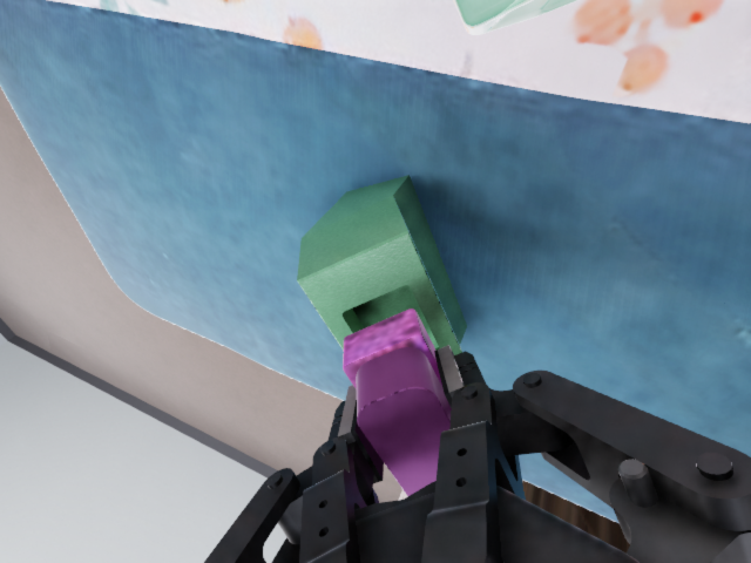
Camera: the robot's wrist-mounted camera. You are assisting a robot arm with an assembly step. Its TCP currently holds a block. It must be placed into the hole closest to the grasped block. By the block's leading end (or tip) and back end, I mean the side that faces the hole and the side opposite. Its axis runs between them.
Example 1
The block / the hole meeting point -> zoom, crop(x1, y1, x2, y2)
crop(220, 203, 580, 563)
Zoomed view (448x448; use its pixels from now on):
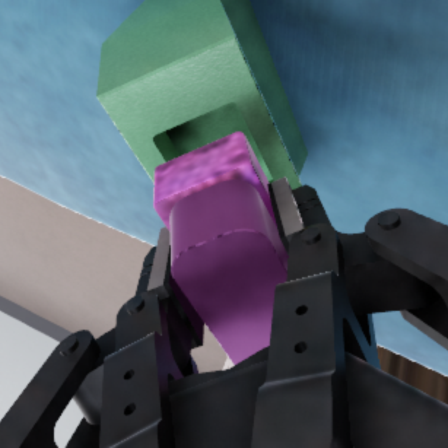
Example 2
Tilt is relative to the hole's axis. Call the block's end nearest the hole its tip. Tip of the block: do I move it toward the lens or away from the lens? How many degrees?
Toward the lens, 5°
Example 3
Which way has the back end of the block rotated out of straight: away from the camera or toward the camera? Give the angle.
Toward the camera, 5°
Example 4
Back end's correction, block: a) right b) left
a
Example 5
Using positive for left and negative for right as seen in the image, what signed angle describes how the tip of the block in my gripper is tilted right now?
-2°
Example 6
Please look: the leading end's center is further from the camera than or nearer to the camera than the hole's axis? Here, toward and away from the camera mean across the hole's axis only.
Nearer
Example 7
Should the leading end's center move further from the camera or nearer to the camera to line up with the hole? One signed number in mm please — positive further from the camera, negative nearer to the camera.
6
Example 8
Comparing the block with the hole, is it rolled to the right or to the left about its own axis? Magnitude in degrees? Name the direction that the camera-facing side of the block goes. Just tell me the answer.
1 deg left
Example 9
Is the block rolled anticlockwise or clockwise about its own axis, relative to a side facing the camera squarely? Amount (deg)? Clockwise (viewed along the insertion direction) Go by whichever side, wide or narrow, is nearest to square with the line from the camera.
15 deg anticlockwise
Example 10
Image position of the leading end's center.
(234, 216)
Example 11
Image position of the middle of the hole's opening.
(225, 178)
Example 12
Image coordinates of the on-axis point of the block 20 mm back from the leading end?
(242, 257)
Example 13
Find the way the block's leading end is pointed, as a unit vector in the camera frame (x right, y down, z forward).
[-0.05, -0.46, 0.89]
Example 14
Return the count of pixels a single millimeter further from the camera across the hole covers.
1.9
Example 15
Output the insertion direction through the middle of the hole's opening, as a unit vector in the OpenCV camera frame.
[-0.11, -0.52, 0.85]
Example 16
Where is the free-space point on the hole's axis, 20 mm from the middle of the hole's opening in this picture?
(233, 213)
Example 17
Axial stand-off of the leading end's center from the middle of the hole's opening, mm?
28 mm
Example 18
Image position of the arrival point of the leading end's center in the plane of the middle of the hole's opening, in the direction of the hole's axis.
(222, 167)
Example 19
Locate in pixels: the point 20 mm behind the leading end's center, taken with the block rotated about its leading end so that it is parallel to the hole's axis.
(246, 260)
